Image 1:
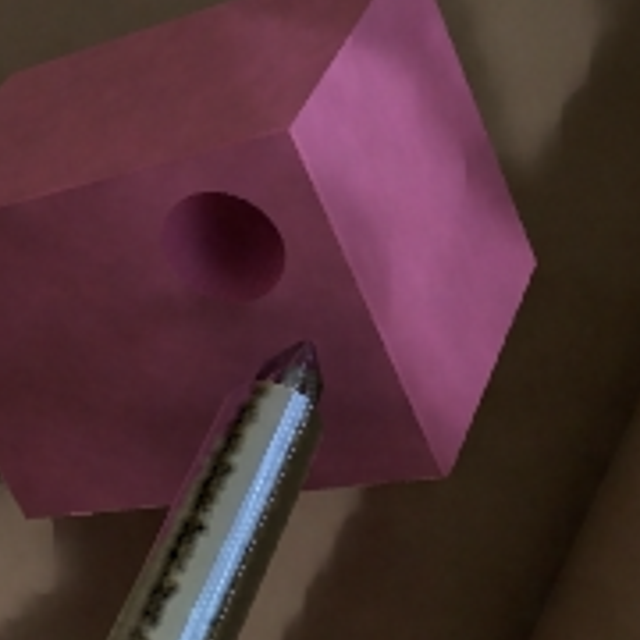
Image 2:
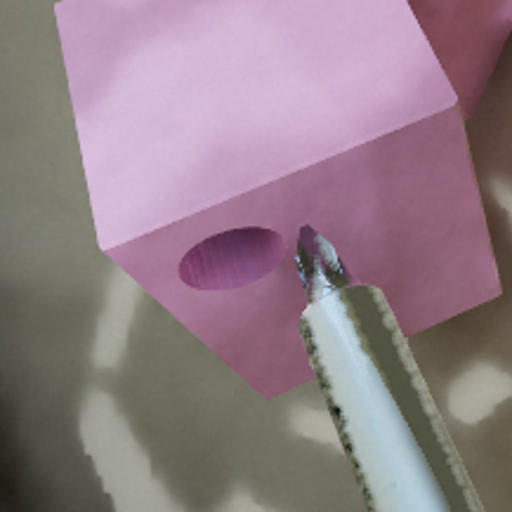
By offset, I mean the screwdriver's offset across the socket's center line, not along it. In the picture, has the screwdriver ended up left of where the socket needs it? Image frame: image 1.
No
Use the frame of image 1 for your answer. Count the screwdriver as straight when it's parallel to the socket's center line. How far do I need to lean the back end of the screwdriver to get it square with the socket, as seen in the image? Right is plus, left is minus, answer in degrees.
-3°
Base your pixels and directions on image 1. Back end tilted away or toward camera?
away
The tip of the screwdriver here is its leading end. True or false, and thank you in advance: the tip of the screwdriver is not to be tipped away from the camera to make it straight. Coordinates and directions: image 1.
False
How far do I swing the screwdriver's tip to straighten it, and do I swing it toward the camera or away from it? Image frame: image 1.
2°, away from the camera
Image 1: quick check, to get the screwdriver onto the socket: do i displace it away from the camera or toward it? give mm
toward the camera, 1.8 mm
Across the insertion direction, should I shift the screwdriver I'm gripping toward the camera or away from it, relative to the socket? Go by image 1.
I should shift it toward the camera.
